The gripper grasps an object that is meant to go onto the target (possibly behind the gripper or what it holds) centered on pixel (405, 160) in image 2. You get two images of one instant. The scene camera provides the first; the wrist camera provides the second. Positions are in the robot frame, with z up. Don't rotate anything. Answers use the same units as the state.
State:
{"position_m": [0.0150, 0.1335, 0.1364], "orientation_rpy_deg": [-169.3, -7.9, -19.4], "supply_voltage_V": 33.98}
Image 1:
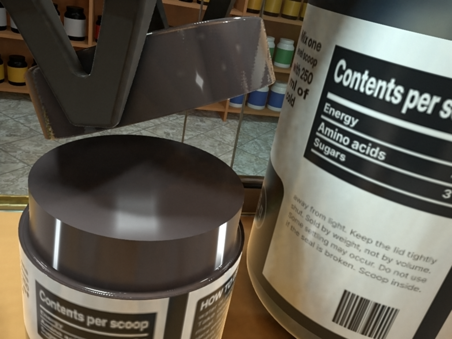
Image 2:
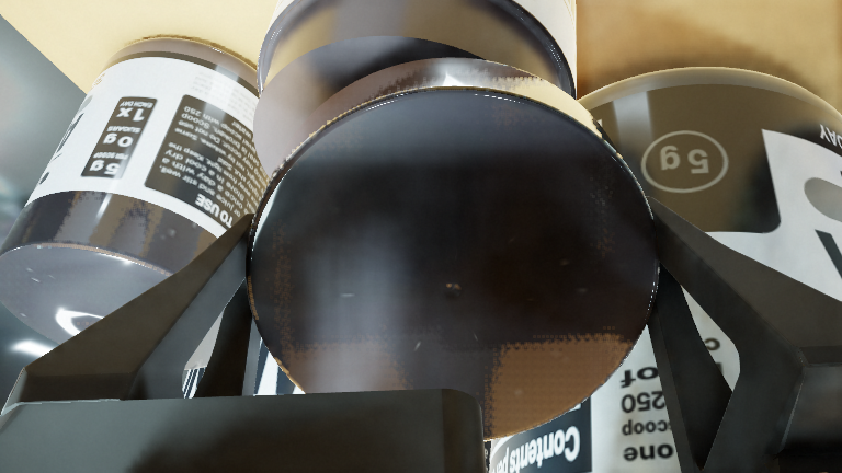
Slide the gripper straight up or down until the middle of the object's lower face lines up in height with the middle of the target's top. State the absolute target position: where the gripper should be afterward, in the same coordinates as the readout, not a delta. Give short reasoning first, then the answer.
Now at [0.0150, 0.1335, 0.1364]
Move by [0.0000, 0.0000, -0.0252]
x: 0.0150 + 0.0000 = 0.0150
y: 0.1335 + 0.0000 = 0.1335
z: 0.1364 - 0.0252 = 0.1112
Answer: [0.0150, 0.1335, 0.1112]
